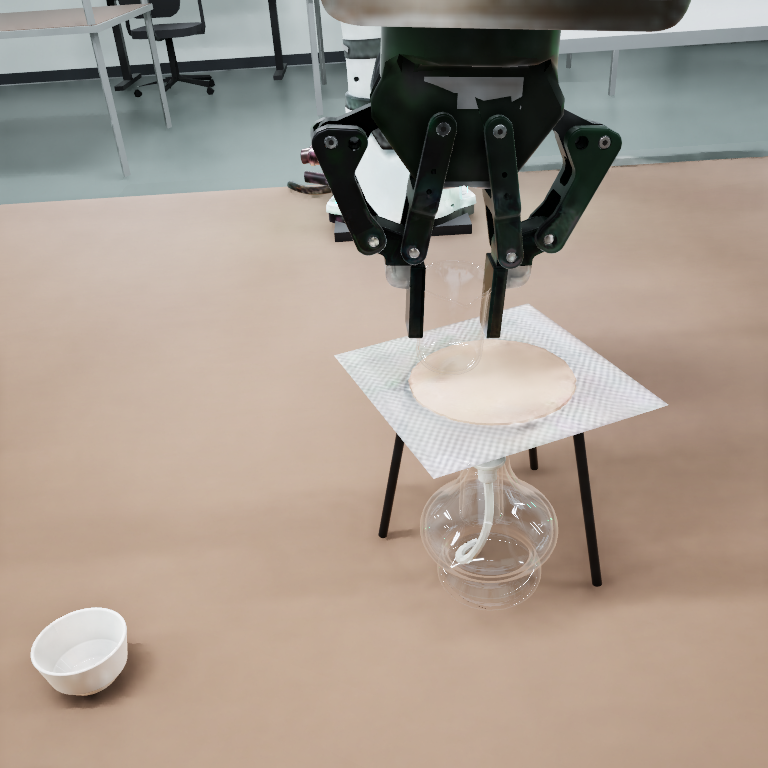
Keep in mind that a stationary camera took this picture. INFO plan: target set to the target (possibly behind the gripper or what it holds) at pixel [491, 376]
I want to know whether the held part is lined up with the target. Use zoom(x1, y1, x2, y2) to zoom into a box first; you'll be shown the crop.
zoom(250, 120, 720, 590)
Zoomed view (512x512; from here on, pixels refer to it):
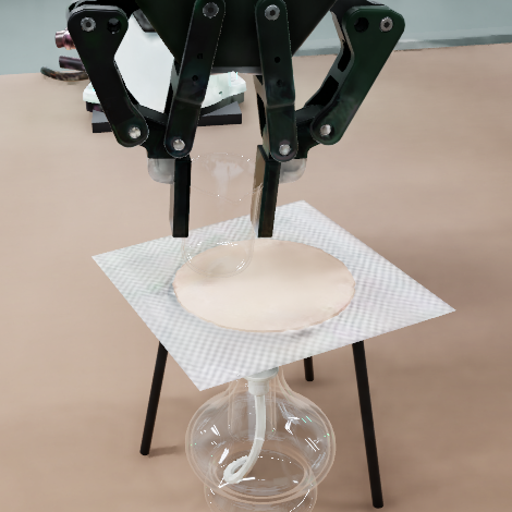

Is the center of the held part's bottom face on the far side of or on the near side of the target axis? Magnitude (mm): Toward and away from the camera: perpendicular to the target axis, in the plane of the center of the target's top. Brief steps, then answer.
Lower end at (216, 261), target at (263, 279)
Gap along the axis ≈ 4.2 mm
Pushed straight on, it lands at (216, 268)
Its miss has a component of 10.2 px to the far side
Scale that way ≈ 1.05 px/mm
Offset = 10.2 / 1.05 = 9.7 mm
=> 9.7 mm to the far side

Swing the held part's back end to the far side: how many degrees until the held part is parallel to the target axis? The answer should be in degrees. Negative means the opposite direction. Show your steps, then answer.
If it were straight, the held part would be seen about 61° from end-on
It's seen about 54° from end-on
Its back end leans 61 - 54 = 7° to the near side, so its lower end points to the far side
=> 7

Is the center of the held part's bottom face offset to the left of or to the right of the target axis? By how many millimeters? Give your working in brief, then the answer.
Lower end at (216, 261), target at (263, 279)
Gap along the axis ≈ 4.2 mm
Pushed straight on, it lands at (216, 268)
Its miss has a component of 47.0 px left
Scale that way ≈ 2.1 px/mm
Offset = 47.0 / 2.1 = 22.4 mm
=> 22.4 mm left

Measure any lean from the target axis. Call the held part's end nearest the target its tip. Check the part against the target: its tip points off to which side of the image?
Left

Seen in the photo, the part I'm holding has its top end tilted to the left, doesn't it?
No

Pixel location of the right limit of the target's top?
(354, 279)

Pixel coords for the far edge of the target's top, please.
(261, 237)

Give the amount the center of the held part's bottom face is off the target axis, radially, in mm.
24.4
